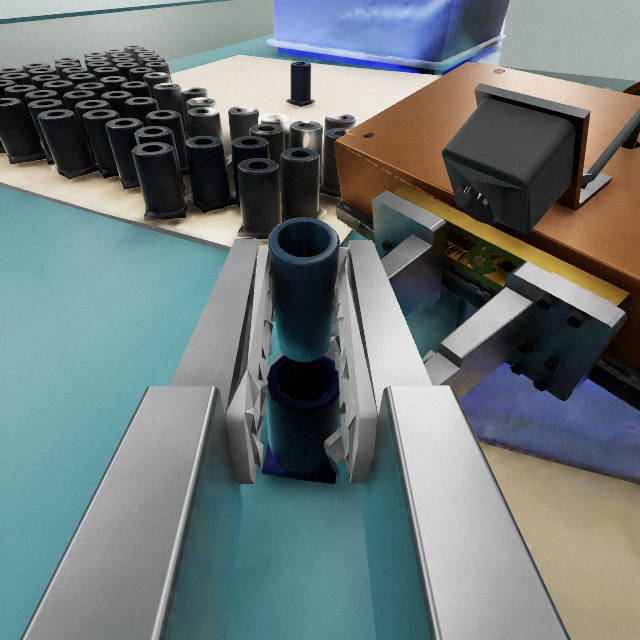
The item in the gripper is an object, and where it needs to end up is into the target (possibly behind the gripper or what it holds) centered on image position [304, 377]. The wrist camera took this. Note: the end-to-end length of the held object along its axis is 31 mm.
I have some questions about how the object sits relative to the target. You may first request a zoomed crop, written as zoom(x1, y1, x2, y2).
zoom(150, 170, 420, 440)
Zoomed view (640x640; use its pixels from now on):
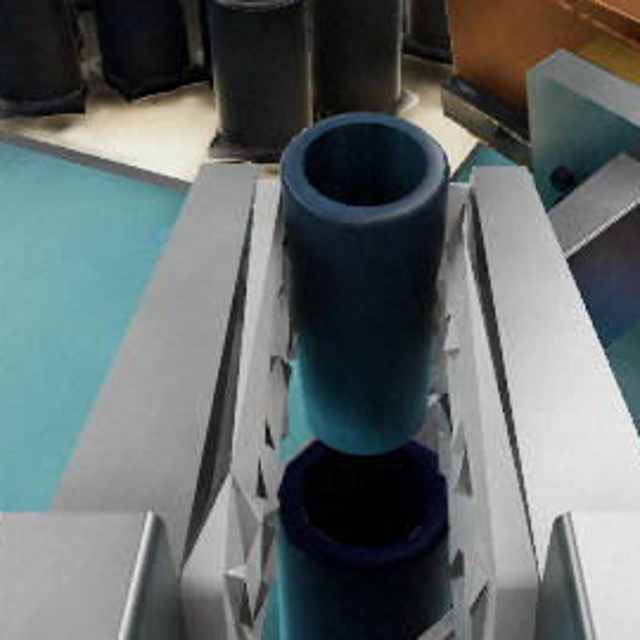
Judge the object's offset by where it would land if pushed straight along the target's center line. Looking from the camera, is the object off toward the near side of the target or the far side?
Far side
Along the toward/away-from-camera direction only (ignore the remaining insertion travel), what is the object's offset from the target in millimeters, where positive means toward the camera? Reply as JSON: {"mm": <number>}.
{"mm": -4.1}
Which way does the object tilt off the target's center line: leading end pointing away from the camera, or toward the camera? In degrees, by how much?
away, 11°
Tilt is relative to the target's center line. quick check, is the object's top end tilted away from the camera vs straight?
no
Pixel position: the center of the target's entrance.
(367, 490)
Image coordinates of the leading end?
(365, 403)
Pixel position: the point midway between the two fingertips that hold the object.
(365, 256)
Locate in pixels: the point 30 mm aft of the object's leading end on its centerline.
(365, 173)
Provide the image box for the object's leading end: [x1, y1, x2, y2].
[301, 353, 428, 458]
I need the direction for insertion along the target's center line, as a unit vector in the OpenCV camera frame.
[-0.04, 0.74, 0.67]
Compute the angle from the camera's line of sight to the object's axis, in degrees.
34°
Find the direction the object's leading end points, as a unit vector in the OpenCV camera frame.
[-0.03, 0.61, 0.79]
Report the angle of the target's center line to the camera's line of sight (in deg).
40°
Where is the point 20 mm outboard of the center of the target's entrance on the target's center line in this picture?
(369, 343)
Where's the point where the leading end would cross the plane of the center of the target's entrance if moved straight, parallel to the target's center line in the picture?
(364, 460)
